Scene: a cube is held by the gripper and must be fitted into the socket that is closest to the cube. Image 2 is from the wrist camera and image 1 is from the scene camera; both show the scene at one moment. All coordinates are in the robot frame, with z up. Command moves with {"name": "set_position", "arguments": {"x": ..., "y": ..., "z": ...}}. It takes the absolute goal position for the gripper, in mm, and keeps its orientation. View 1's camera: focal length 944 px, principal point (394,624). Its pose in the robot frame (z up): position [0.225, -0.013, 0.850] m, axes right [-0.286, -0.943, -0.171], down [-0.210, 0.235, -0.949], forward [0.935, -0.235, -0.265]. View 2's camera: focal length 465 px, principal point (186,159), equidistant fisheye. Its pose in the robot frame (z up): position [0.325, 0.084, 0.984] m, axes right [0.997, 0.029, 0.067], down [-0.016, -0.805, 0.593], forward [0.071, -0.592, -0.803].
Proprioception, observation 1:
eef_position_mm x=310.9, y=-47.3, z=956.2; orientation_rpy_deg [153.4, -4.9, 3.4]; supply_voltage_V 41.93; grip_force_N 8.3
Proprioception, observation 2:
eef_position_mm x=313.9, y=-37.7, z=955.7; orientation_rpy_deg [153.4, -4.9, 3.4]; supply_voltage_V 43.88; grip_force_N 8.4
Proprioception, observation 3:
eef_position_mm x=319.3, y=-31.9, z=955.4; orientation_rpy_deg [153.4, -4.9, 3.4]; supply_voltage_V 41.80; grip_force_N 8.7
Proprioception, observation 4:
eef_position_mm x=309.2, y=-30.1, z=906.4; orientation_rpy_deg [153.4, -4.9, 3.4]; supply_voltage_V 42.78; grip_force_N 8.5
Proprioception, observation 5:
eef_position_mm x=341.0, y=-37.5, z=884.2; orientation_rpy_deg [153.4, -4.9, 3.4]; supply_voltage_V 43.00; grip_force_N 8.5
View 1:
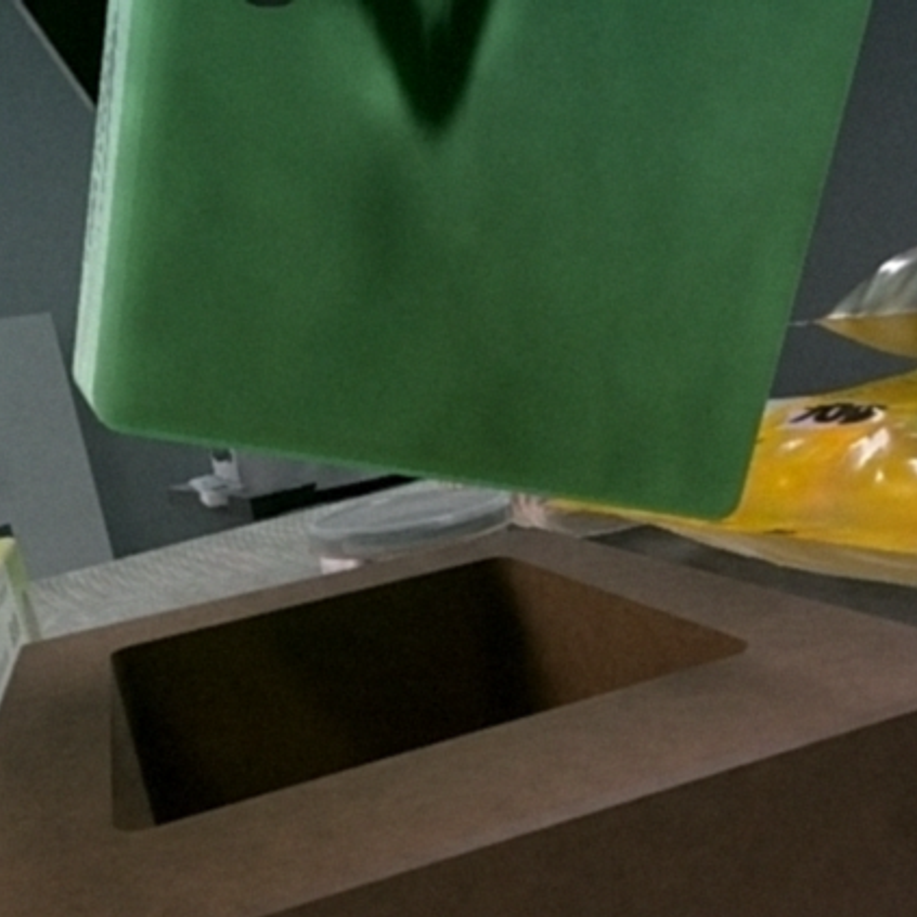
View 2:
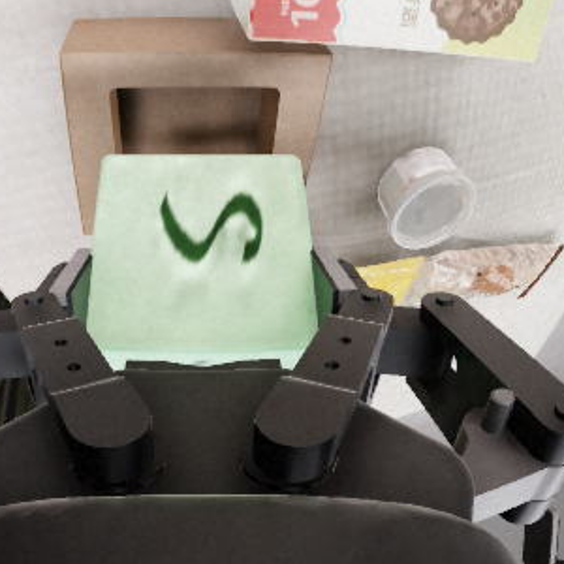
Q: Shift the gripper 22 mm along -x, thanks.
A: {"name": "set_position", "arguments": {"x": 319.0, "y": -37.5, "z": 884.2}}
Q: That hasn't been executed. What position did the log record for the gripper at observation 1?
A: x=310.9, y=-47.3, z=956.2
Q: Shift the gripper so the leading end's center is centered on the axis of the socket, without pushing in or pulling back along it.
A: {"name": "set_position", "arguments": {"x": 340.2, "y": -34.4, "z": 884.2}}
